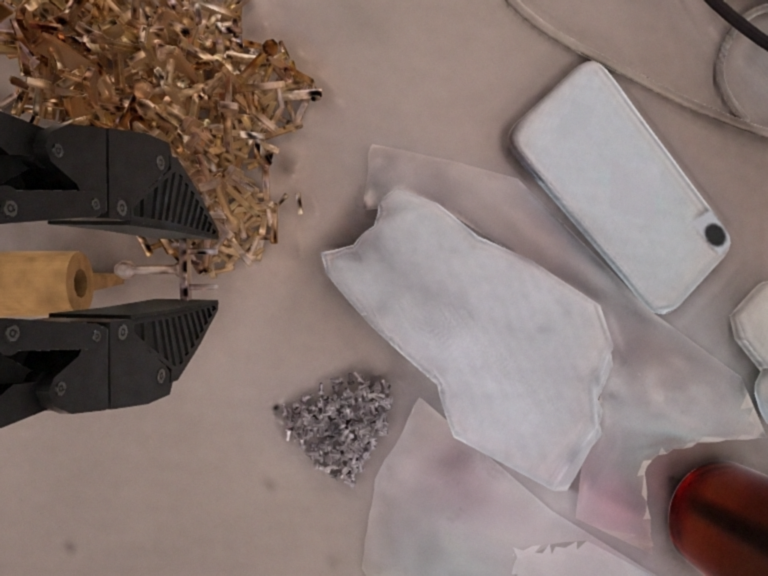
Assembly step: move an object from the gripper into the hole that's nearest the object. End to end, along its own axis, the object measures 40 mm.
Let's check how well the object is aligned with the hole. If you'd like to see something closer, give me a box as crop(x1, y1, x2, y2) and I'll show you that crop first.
crop(70, 180, 220, 330)
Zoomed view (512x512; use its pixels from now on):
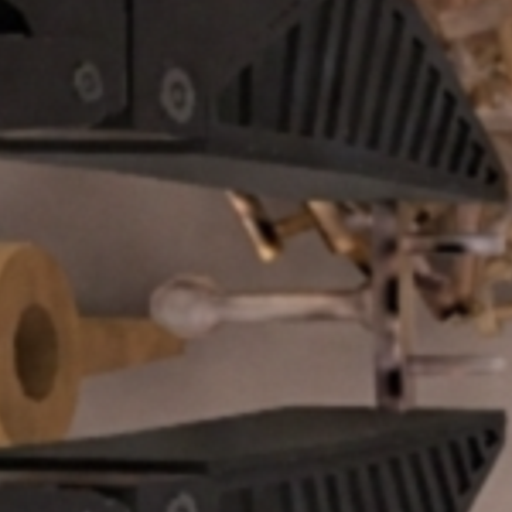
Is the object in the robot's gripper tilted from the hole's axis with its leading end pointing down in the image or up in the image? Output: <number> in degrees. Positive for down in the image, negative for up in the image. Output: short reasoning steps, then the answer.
Leading end at [156, 307]
30 mm back along its center line: [419, 304]
If it were straight, that would be at [420, 303]
The difference has a component of 1.0 px down in the image
At about 8.1 px/mm, that's 1.0 / 8.1 = 0.1 mm
Its tail end leans asin(0.1 / 30) = 0° that way
So: 0
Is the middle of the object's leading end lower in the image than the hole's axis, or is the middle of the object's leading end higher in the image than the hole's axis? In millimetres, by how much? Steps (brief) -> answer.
Leading end at [156, 307], hole at [36, 352]
Gap along the axis ≈ 10.9 mm
Pushed straight in, it lands at [57, 308]
Its miss has a component of 44.0 px up in the image
Scale that way ≈ 8.53 px/mm
Offset = 44.0 / 8.53 = 5.2 mm
So: 5.2 mm higher
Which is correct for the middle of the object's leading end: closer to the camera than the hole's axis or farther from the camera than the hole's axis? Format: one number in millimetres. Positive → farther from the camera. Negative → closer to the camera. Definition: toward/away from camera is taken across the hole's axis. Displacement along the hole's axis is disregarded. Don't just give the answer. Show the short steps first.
Leading end at [156, 307], hole at [36, 352]
Gap along the axis ≈ 10.9 mm
Pushed straight in, it lands at [57, 308]
Its miss has a component of 22.3 px farther from the camera
Scale that way ≈ 3.72 px/mm
Offset = 22.3 / 3.72 = 6.0 mm
So: 6.0
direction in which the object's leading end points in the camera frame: [-0.99, 0.02, -0.17]
